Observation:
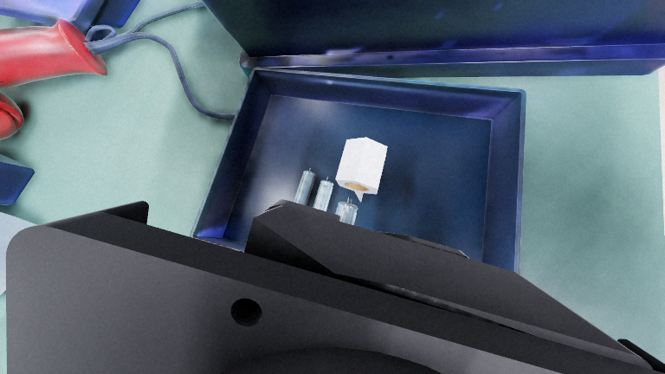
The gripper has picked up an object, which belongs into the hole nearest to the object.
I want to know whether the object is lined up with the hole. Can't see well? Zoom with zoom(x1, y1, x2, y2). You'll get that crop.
zoom(280, 140, 380, 240)
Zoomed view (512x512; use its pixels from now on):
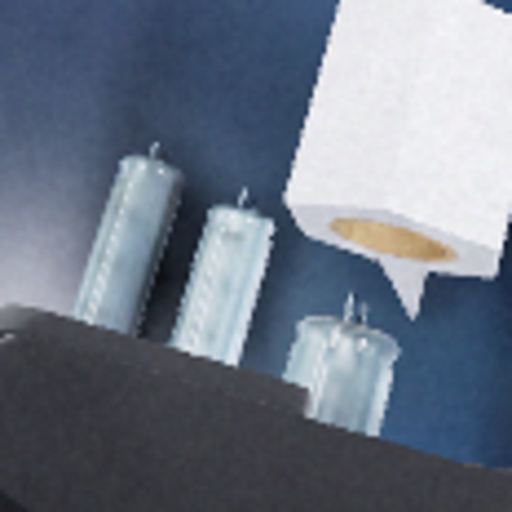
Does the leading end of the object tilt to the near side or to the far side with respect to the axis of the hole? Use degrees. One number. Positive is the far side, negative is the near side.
-1.1
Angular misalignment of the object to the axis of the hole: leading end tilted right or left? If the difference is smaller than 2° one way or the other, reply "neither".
neither
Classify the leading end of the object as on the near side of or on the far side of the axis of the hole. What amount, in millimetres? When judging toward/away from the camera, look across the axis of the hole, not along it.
Hard to tell from this view: probably between 5.0 mm to the near side and 6.0 mm to the far side. I'd look again from closer, or from another side.
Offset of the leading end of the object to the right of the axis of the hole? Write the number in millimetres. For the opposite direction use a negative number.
-2.4
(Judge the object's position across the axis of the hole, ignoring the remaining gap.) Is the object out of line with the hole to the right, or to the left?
left
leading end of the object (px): (359, 298)
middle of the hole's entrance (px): (392, 241)
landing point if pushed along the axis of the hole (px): (376, 230)
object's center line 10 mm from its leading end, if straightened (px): (339, 372)
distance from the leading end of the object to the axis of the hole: 4.4 mm
